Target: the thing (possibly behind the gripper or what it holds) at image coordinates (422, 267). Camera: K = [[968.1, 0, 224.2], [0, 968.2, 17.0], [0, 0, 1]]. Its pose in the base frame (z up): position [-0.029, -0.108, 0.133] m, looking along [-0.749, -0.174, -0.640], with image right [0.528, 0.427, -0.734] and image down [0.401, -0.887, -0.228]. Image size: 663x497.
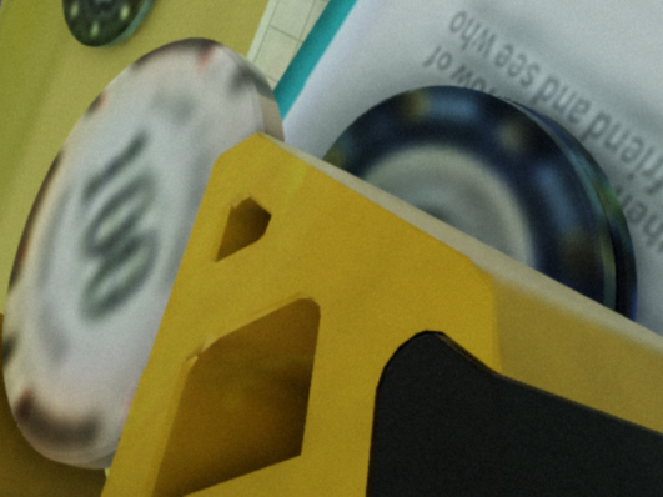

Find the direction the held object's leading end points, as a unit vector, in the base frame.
[0.20, -0.14, -0.97]
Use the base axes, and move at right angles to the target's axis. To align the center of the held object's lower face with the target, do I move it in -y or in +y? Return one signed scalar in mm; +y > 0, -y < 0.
5.1
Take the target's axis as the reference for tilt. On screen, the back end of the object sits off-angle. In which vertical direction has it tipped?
Up
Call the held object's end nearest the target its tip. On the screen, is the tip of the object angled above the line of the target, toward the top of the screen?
No
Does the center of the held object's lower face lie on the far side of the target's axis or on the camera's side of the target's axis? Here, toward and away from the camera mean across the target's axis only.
far side
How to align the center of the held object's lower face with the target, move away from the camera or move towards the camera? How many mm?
towards, 9.7 mm
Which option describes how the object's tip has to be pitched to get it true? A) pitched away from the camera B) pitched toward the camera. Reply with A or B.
A
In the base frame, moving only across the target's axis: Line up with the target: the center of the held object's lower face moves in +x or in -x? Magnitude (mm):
+x, 8.2 mm
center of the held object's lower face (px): (143, 241)
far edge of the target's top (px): (287, 253)
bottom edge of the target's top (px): (412, 468)
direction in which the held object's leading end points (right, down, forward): [0.76, 0.43, 0.49]
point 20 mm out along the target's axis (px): (295, 254)
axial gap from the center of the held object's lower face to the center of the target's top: 30.6 mm
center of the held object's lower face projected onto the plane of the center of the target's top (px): (353, 262)
